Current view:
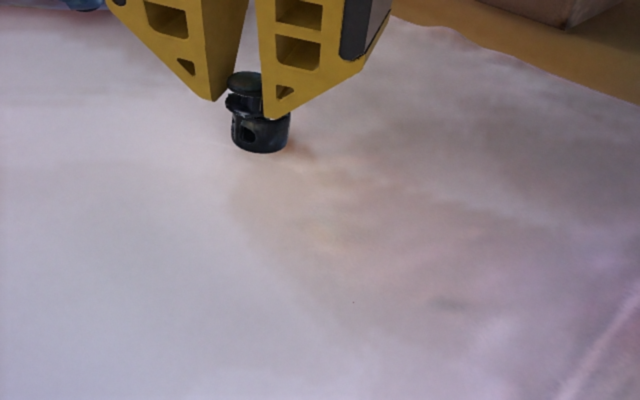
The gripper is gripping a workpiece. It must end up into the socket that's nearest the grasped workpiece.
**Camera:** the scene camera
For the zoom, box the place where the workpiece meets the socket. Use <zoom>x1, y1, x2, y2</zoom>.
<zoom>170, 40, 290, 160</zoom>
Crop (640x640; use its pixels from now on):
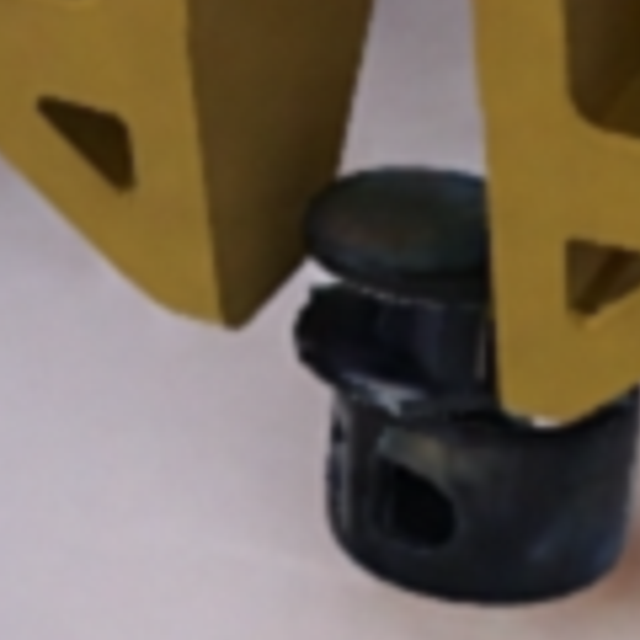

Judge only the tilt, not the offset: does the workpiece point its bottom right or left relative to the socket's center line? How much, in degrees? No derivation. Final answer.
0°

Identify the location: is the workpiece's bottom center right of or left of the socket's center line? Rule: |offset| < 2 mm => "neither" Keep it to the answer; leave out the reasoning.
Left

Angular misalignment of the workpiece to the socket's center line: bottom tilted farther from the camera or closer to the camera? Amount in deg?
Farther, 1°

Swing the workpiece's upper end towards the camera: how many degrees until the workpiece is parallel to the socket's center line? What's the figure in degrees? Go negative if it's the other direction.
-1

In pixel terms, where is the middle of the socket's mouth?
[492, 365]

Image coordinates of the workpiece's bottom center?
[419, 352]

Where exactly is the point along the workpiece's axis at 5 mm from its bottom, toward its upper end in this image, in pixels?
[427, 266]

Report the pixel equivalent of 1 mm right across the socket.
19.1

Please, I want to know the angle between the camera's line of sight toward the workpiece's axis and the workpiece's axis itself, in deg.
62°

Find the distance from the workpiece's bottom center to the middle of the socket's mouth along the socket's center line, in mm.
1.0 mm

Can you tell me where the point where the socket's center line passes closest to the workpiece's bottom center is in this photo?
[494, 349]

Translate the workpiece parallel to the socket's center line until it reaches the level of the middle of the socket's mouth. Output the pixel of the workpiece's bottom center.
[418, 369]
